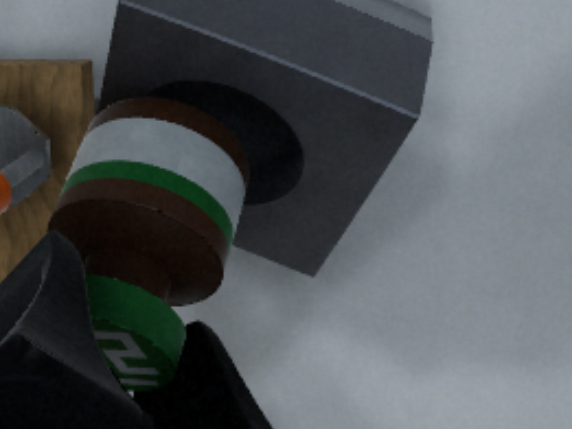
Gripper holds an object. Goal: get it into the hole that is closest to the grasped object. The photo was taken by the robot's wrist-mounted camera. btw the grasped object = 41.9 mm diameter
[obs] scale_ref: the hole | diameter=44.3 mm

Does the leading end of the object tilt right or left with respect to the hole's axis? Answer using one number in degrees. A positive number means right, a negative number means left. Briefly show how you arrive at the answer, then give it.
Leading end at (168, 153)
50 mm back along its center line: (110, 324)
If it were straight, that would be at (94, 319)
The difference has a component of 16.5 px right
At about 4.57 px/mm, that's 16.5 / 4.57 = 3.6 mm
Its rear end leans asin(3.6 / 50) = 4° that way, so its leading end points left
Answer: -4
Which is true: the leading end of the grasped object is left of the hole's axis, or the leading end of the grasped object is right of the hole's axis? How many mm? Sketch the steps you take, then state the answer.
Leading end at (168, 153), hole at (216, 146)
Gap along the axis ≈ 4.1 mm
Pushed straight in, it lands at (173, 141)
Its miss has a component of 41.5 px left
Scale that way ≈ 4.0 px/mm
Offset = 41.5 / 4.0 = 10.4 mm
Answer: left, 10.4 mm
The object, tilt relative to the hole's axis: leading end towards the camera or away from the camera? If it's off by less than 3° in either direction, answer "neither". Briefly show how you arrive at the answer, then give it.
If it were straight, the object would be seen about 52° from end-on
It's seen about 52° from end-on
Its rear end leans 52 - 52 = 0°
Answer: neither
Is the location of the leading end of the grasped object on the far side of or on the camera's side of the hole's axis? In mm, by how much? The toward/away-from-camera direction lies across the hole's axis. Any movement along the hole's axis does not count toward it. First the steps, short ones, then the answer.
Leading end at (168, 153), hole at (216, 146)
Gap along the axis ≈ 4.1 mm
Pushed straight in, it lands at (173, 141)
Its miss has a component of 11.9 px away from the camera
Scale that way ≈ 2.51 px/mm
Offset = 11.9 / 2.51 = 4.7 mm
Answer: far side, 4.7 mm
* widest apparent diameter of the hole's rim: 179 px
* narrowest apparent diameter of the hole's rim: 113 px
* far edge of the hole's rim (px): (194, 194)
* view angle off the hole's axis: 51°
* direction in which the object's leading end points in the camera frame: [0.29, -0.79, 0.55]
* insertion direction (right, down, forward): [0.36, -0.77, 0.53]
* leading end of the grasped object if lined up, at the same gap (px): (211, 158)
